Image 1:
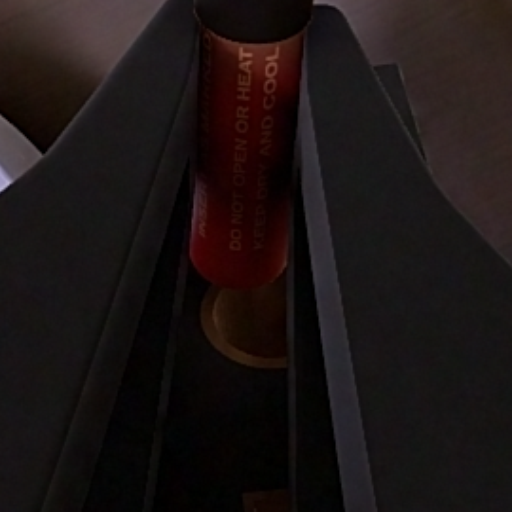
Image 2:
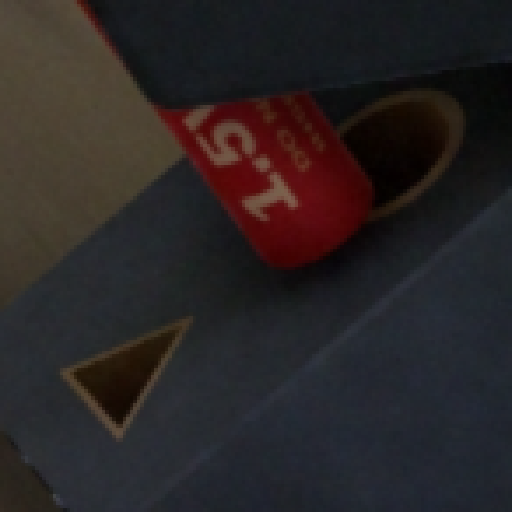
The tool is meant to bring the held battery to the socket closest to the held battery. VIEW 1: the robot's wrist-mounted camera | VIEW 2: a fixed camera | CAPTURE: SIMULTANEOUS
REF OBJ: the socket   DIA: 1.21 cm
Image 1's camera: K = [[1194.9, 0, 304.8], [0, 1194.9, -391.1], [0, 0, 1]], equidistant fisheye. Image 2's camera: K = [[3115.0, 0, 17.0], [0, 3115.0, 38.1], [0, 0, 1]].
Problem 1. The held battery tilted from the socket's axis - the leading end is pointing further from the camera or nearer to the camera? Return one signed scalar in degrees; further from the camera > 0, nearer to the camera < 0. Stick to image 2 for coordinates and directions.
-6
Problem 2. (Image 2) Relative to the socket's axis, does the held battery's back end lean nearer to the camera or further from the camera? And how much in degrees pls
6° further
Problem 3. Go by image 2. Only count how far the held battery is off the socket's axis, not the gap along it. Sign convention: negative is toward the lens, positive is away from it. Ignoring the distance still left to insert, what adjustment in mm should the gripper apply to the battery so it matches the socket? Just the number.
3.9
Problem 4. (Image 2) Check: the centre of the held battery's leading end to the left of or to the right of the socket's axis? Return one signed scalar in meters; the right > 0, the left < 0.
-0.0070
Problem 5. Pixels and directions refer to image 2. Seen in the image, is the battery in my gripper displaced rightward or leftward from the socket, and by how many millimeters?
Leftward, 7.0 mm
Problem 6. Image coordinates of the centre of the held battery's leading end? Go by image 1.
(239, 255)
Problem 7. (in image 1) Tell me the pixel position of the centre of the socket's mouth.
(274, 310)
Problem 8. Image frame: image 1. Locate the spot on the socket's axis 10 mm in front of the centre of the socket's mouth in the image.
(269, 248)
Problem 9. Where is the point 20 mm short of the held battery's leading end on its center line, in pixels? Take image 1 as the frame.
(246, 124)
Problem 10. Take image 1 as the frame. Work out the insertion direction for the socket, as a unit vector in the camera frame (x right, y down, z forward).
[0.03, 0.94, 0.33]
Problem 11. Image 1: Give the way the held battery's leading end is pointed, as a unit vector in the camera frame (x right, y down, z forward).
[-0.07, 0.94, 0.35]
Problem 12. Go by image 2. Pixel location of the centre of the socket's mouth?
(381, 156)
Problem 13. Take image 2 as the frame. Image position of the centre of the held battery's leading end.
(320, 226)
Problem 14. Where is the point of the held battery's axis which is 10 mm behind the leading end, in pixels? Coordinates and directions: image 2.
(252, 130)
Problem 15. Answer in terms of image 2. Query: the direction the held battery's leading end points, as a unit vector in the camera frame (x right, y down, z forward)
[0.55, 0.75, 0.37]
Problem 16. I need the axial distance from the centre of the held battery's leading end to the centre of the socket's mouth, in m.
0.0006
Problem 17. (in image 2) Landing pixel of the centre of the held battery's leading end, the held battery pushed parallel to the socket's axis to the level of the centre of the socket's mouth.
(324, 231)
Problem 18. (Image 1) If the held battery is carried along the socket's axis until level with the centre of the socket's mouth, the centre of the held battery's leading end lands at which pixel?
(239, 258)
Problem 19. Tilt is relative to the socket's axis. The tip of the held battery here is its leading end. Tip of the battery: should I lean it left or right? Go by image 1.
Right.
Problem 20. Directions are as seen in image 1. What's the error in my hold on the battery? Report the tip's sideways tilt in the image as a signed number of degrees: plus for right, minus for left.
-6°
